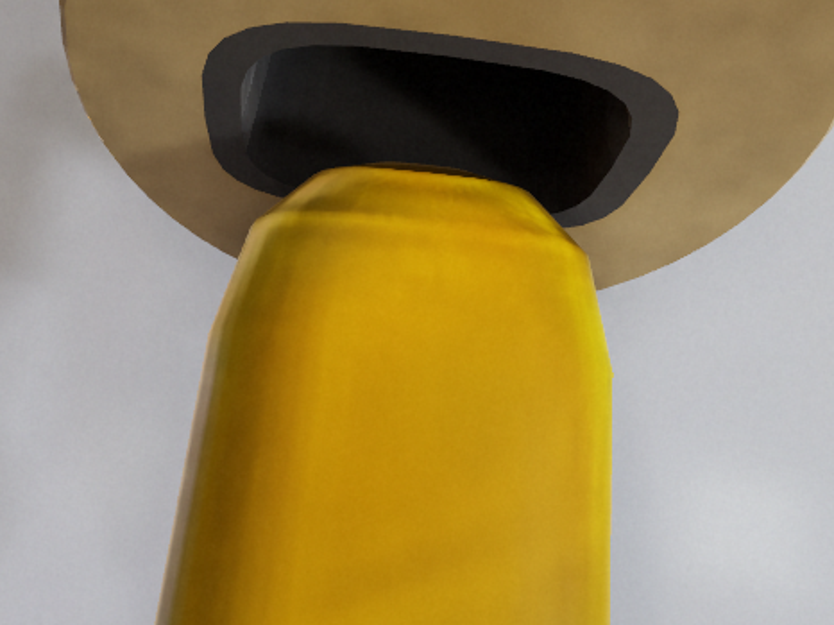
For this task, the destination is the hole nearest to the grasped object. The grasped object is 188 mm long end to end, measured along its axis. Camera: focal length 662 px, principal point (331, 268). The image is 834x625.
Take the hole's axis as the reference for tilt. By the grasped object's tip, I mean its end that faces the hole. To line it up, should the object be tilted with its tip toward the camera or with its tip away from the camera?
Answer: Tilt it 14.6° with its tip away from the camera.

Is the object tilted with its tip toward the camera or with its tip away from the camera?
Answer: It's tilted 14.6° with its tip toward the camera.

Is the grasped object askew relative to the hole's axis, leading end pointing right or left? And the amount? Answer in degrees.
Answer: right, 0.5°

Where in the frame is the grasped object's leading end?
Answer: (422, 176)

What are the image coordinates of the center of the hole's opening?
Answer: (424, 142)

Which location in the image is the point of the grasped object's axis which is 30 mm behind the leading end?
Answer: (386, 583)

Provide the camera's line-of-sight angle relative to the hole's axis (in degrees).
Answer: 47.7°

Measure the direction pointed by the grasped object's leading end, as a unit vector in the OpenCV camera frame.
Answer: [0.12, -0.95, 0.28]

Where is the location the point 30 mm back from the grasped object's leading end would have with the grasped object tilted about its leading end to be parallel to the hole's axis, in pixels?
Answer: (389, 587)

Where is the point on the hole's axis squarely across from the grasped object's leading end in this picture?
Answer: (422, 174)
